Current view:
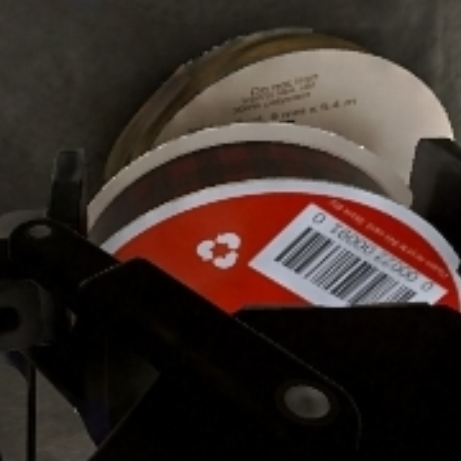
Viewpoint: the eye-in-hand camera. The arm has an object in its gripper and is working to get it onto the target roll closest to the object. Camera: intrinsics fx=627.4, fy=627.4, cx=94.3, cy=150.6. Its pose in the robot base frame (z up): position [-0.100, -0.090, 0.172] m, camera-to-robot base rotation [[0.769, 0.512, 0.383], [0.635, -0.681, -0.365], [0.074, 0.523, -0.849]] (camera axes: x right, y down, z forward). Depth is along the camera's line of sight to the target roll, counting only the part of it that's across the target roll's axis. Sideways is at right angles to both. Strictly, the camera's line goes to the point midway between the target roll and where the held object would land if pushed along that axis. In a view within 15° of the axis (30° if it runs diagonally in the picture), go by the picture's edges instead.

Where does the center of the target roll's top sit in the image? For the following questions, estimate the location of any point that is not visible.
[244, 213]
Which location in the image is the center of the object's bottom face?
[241, 283]
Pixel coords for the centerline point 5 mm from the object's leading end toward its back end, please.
[244, 296]
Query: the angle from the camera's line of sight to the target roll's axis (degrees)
41 degrees
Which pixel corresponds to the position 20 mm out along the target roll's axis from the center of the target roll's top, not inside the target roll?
[264, 256]
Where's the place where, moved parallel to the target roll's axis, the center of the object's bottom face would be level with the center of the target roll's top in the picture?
[220, 229]
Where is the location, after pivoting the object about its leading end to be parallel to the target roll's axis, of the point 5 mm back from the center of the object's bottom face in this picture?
[246, 296]
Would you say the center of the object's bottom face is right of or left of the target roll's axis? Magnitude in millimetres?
Left, 9 mm
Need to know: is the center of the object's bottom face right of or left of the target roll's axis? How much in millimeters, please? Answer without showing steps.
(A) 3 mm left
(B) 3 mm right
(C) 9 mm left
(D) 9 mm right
C
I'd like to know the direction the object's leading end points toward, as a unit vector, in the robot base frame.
[0.11, 0.02, -0.99]
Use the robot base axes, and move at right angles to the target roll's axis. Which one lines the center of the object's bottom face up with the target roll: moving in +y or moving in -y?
+y
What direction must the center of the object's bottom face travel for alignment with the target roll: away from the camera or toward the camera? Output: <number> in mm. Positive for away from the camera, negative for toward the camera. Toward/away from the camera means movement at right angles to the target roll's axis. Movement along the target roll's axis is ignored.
-2
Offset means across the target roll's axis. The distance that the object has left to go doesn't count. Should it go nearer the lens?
Yes
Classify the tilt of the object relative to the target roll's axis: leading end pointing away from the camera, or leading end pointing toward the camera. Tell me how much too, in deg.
Away, 5 degrees
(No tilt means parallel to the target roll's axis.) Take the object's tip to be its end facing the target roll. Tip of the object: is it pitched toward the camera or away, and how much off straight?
Away, 5°
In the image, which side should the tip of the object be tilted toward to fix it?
Left
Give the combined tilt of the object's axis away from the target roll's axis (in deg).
6 degrees
